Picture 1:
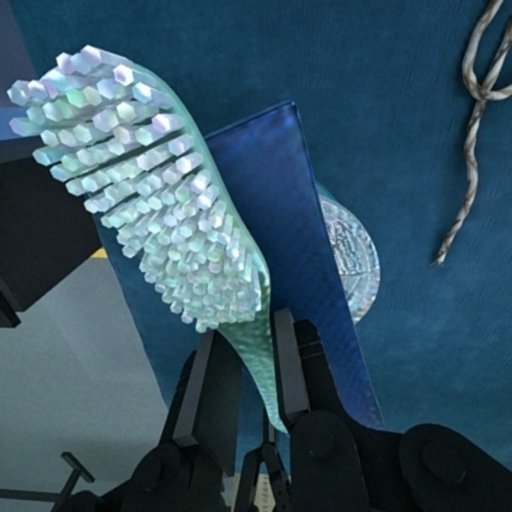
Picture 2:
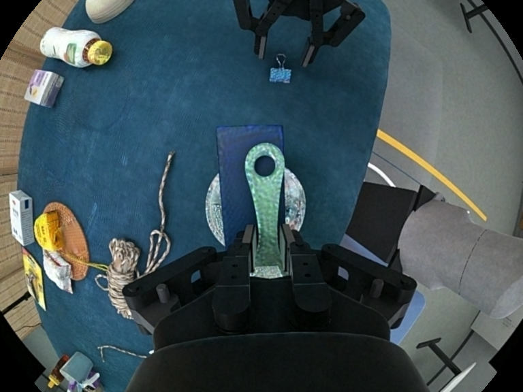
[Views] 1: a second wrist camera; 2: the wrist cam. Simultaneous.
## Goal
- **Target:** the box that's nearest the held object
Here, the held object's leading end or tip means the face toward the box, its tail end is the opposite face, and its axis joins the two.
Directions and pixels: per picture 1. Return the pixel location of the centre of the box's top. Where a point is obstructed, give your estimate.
(289, 341)

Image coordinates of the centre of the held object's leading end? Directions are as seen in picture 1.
(247, 322)

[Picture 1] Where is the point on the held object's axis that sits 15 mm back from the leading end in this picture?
(244, 359)

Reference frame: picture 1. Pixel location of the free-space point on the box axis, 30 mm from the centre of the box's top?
(295, 424)

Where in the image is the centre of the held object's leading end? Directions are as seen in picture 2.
(267, 245)

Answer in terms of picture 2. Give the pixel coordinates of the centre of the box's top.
(254, 222)

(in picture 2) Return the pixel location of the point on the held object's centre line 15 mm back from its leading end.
(269, 252)

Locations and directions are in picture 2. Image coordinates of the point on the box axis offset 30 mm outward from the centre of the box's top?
(255, 234)

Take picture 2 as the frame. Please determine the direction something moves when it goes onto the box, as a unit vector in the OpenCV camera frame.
[-0.07, -0.15, 0.99]

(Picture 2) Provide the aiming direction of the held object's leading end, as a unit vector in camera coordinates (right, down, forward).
[-0.04, -0.13, 0.99]

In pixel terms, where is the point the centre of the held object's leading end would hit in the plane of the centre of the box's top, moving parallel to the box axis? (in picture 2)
(267, 243)

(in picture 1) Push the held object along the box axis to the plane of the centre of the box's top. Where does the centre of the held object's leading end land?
(248, 313)

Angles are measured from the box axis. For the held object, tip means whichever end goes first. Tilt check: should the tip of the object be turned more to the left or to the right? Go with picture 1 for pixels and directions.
right

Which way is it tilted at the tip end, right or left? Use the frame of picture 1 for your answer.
left

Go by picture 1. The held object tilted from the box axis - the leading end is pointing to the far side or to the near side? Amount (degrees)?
Near side, 1°

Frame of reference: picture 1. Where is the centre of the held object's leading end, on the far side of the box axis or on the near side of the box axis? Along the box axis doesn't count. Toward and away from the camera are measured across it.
Near side

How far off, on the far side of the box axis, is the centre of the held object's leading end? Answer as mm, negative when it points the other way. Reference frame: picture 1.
-14.5
